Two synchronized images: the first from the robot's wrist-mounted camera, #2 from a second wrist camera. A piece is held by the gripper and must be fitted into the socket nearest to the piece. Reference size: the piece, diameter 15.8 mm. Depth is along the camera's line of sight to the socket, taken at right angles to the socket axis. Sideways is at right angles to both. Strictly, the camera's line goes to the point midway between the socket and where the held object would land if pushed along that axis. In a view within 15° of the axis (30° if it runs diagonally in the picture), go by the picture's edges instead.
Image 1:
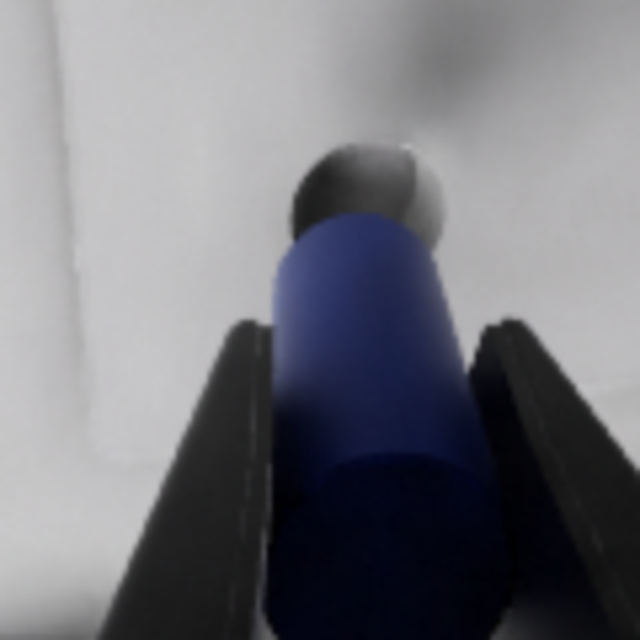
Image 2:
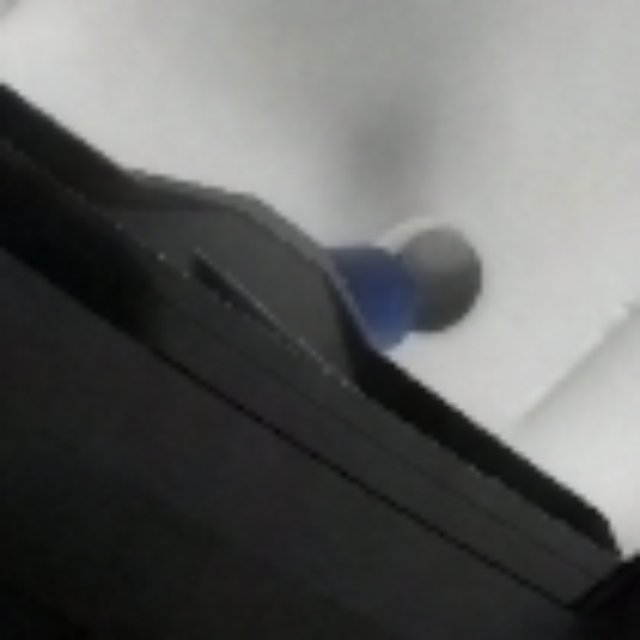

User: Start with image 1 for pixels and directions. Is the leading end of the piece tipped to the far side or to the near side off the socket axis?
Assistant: Far side
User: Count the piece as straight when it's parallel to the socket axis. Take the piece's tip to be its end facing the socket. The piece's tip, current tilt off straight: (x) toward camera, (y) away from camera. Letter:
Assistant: y
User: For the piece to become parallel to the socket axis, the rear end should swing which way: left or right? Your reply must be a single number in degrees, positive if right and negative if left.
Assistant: 7
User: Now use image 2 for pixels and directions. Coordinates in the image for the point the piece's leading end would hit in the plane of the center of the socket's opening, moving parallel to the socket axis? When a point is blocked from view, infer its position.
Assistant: (399, 303)
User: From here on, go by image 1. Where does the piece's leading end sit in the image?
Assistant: (357, 291)
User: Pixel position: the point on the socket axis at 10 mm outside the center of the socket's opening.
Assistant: (390, 246)
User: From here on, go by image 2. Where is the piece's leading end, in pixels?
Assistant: (364, 300)
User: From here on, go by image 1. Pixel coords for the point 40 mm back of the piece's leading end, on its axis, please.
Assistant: (382, 502)
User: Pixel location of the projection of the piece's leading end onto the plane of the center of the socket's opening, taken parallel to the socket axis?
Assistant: (320, 225)
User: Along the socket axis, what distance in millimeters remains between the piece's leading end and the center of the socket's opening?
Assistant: 19.7 mm
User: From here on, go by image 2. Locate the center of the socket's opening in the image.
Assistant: (423, 276)
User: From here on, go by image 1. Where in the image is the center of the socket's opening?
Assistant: (370, 216)
